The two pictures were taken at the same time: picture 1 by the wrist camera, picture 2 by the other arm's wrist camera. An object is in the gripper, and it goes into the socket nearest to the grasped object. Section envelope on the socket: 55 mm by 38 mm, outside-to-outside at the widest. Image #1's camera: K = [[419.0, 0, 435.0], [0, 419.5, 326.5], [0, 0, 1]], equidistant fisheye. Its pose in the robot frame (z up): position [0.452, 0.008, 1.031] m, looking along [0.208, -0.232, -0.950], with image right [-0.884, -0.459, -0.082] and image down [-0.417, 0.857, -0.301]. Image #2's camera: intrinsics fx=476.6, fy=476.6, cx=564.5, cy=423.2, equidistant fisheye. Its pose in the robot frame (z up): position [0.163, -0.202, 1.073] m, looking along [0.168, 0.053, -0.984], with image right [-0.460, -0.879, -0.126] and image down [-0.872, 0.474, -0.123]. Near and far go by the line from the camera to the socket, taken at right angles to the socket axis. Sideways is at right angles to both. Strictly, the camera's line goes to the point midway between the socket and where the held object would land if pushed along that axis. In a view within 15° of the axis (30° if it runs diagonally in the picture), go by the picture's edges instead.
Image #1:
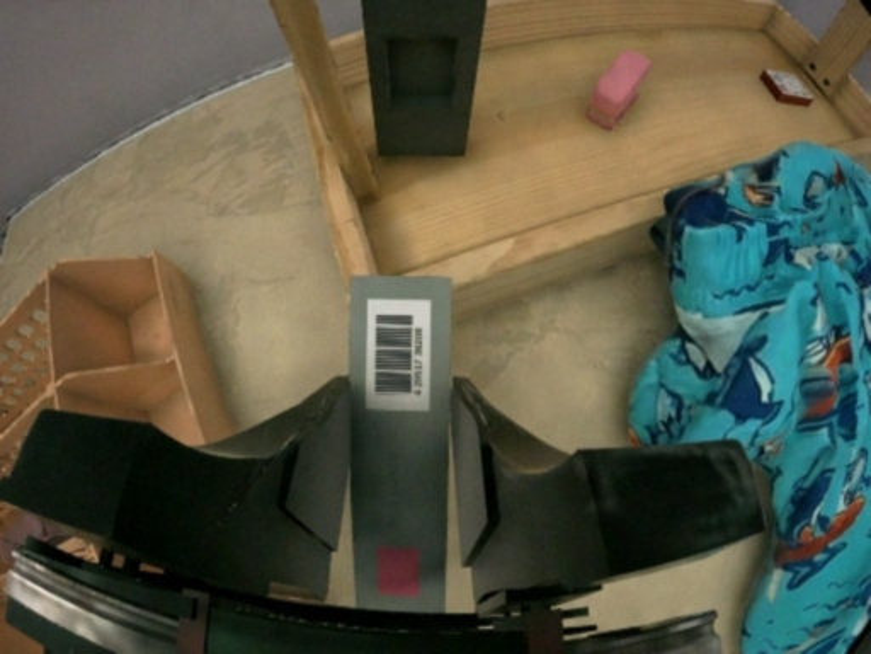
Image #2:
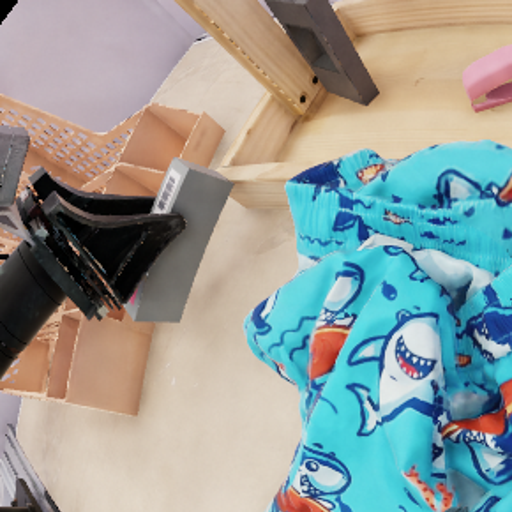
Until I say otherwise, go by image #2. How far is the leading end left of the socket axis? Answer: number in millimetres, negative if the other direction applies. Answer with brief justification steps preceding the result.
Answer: Leading end at (204, 169), socket at (312, 48)
Gap along the axis ≈ 128.5 mm
Pushed straight in, it lands at (309, 48)
Its miss has a component of 1.6 px left
Scale that way ≈ 1.08 px/mm
Offset = 1.6 / 1.08 = 1.5 mm
=> 1.5

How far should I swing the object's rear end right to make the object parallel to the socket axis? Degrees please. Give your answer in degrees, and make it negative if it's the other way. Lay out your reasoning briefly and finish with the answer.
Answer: Leading end at (204, 169)
50 mm back along its center line: (177, 227)
If it were straight, that would be at (168, 223)
The difference has a component of 10.2 px right
At about 1.11 px/mm, that's 10.2 / 1.11 = 9.2 mm
Its rear end leans asin(9.2 / 50) = 11° that way, so its leading end points left
=> -11

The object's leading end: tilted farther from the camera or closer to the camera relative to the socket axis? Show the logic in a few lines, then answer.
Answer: If it were straight, the object would be seen about 88° from end-on
It's seen about 97° from end-on
Its rear end leans 97 - 88 = 9° farther from the camera, so its leading end points closer to the camera
=> Closer

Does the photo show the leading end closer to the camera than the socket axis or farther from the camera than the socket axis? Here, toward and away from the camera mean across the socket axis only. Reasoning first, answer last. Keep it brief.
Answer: Image #2: leading end at (204, 169), socket at (312, 48)
Image #1: leading end at (404, 287), socket at (420, 75)
Let g be the gap along the axis, d the offset away from image #2's camera, and s the offset to the right in image #2
s ≈ -1.5 mm
In image #2 it looks 123.3 mm out along the axis: 0.95 g + 0.32 d = 123.3
In image #1 it looks -5.0 mm across the axis (right is positive): -0.83 d + 0.56 s = -5.0
Solving: g = 128.1 mm, d = 5.0 mm
=> Farther
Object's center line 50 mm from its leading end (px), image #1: (400, 414)
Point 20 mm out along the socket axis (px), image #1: (420, 97)
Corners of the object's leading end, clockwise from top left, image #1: (350, 274), (452, 276), (444, 297), (369, 296)
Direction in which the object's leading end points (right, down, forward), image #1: [0.02, -1.00, 0.07]
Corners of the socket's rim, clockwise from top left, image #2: (285, 24), (311, 29), (338, 72), (312, 64)
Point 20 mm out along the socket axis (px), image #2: (295, 65)
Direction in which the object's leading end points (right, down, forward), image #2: [0.56, -0.80, -0.21]
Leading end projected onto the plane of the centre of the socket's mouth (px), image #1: (411, 77)
